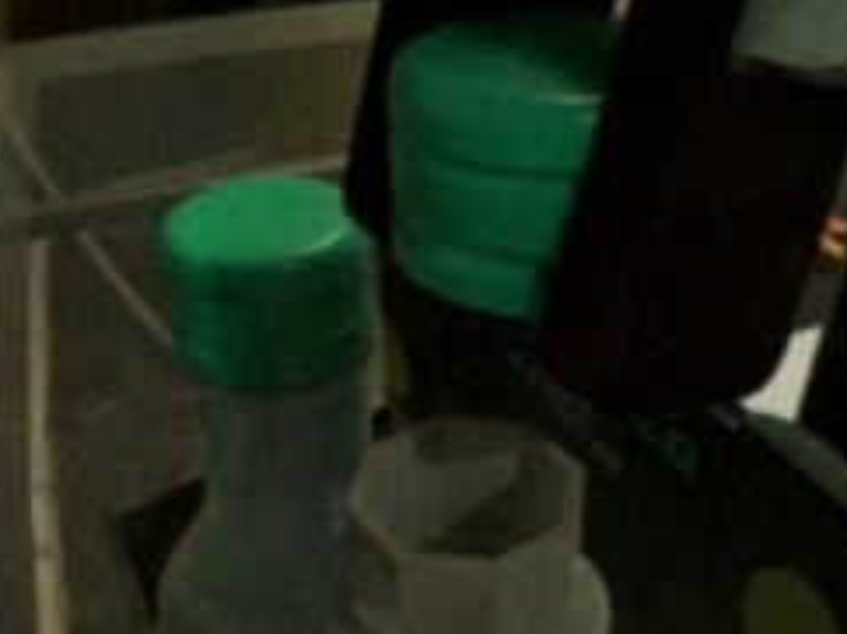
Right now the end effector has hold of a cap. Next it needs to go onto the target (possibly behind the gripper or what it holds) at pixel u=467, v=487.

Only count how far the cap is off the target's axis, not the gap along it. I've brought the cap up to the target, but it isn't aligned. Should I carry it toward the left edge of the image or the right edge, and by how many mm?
The left edge, 6.0 mm

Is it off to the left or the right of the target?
right

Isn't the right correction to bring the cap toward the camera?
Yes

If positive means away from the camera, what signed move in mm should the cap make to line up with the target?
-12.4 mm
